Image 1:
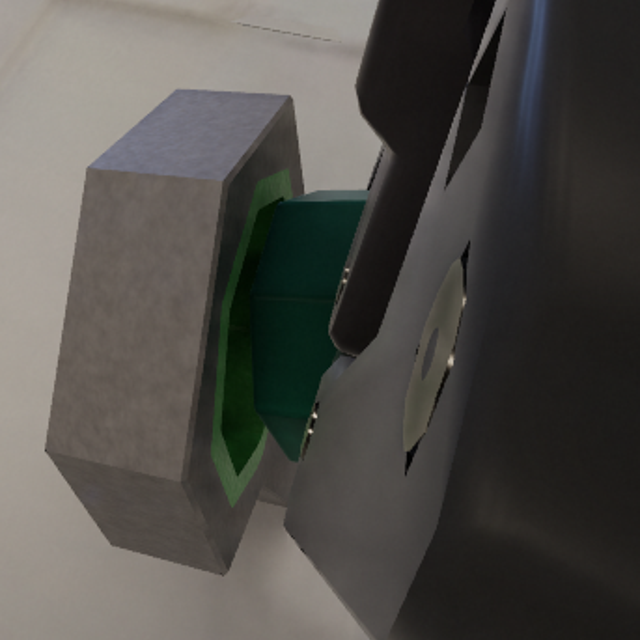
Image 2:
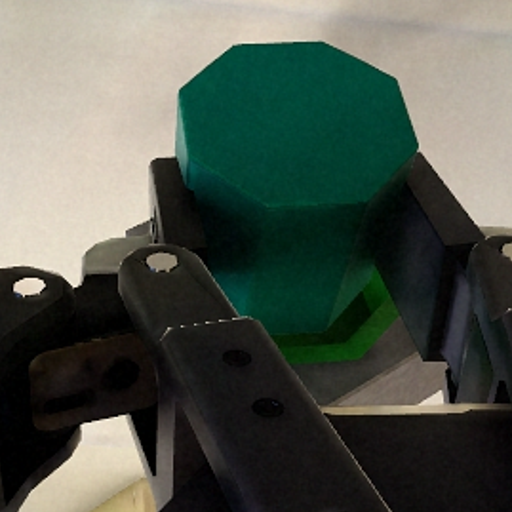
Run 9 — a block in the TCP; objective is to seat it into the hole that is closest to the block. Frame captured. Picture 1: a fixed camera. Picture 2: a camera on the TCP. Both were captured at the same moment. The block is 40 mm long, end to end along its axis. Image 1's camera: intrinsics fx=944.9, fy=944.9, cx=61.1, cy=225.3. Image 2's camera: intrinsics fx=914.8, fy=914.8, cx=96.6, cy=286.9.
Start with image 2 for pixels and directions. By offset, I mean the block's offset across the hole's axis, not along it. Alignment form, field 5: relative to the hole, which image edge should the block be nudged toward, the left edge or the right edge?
Right edge
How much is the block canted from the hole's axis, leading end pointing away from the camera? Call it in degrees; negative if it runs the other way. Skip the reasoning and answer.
11
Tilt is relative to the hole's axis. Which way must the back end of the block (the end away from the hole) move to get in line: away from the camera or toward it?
Away from the camera
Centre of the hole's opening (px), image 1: (261, 332)
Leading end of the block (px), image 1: (298, 321)
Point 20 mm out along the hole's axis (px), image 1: (404, 355)
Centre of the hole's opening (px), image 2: (281, 274)
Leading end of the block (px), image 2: (266, 256)
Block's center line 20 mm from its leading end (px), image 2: (280, 192)
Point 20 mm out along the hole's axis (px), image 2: (290, 198)
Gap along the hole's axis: 4.8 mm
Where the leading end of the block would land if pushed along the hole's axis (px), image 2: (265, 273)
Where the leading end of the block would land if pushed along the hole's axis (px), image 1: (266, 316)
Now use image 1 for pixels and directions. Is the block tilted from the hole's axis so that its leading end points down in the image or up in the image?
Down
